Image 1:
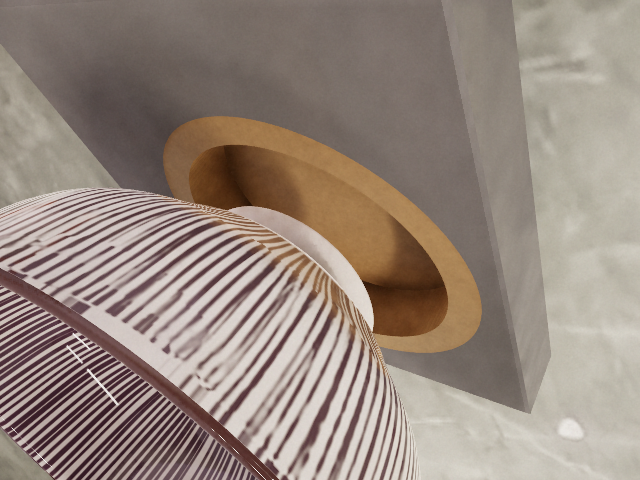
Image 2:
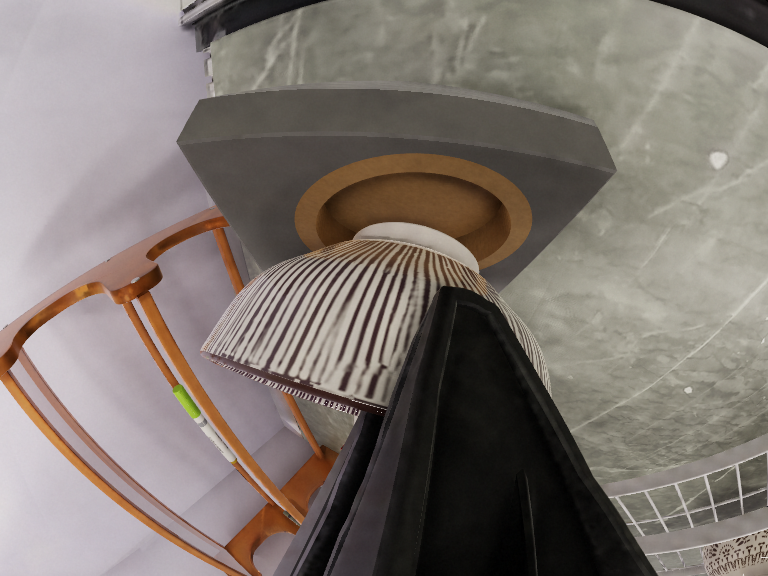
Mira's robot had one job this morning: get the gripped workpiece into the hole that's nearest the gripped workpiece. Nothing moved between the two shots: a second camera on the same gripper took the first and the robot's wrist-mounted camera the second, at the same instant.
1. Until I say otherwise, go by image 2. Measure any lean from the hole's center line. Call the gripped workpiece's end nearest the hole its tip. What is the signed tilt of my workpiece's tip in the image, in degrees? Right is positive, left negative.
13°
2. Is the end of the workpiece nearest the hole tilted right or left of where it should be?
right
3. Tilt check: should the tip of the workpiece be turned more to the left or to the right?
left
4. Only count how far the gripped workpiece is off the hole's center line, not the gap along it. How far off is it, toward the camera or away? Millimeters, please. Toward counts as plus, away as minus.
-1 mm
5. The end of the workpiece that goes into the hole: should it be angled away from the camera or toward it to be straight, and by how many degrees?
Toward the camera, 5°
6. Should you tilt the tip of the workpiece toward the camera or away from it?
toward
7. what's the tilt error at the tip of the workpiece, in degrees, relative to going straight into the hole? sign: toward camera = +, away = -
-5°
